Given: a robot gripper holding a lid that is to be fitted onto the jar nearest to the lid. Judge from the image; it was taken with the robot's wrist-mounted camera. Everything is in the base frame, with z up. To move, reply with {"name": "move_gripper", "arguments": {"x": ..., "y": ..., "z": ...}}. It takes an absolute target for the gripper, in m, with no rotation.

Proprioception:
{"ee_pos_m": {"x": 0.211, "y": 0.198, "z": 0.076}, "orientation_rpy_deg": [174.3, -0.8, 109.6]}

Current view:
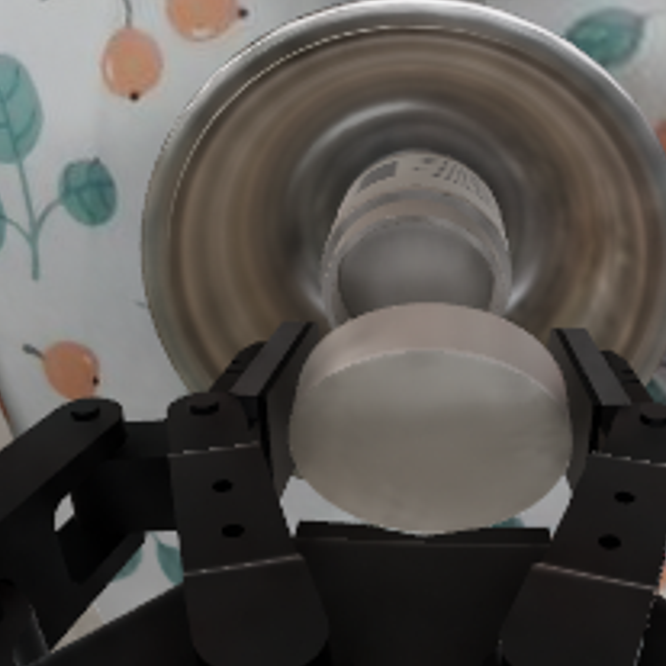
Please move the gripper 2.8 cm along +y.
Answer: {"name": "move_gripper", "arguments": {"x": 0.211, "y": 0.226, "z": 0.076}}
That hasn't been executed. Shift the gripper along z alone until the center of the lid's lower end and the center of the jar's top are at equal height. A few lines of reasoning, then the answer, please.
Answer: Now at {"x": 0.211, "y": 0.198, "z": 0.076}
Move by {"x": 0.000, "y": 0.000, "z": -0.039}
x: 0.211 + 0.000 = 0.211
y: 0.198 + 0.000 = 0.198
z: 0.076 - 0.039 = 0.037
=> {"name": "move_gripper", "arguments": {"x": 0.211, "y": 0.198, "z": 0.037}}
